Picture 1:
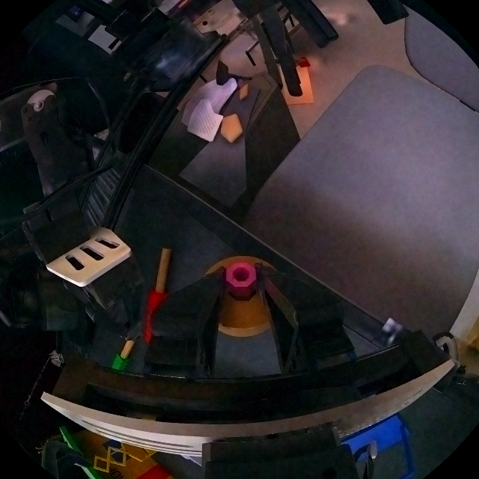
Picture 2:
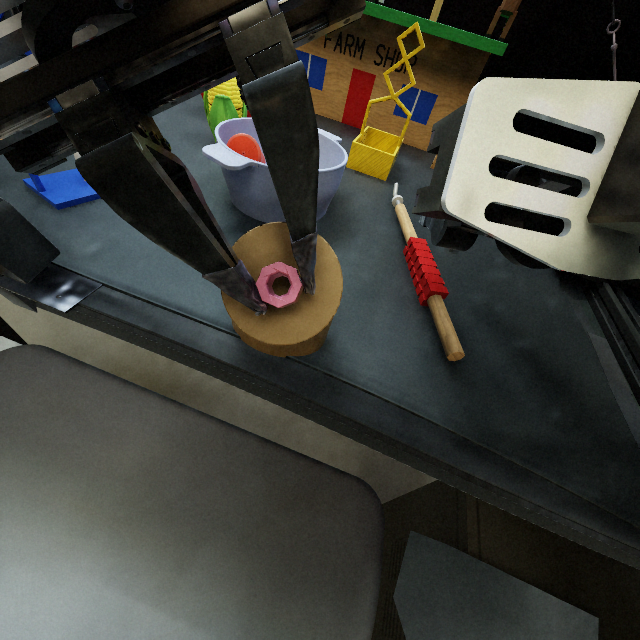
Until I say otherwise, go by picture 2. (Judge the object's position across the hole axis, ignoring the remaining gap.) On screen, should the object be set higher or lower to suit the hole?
higher
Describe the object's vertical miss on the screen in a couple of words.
Too far down
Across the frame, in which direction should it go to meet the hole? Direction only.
left
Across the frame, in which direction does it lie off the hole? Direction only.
right
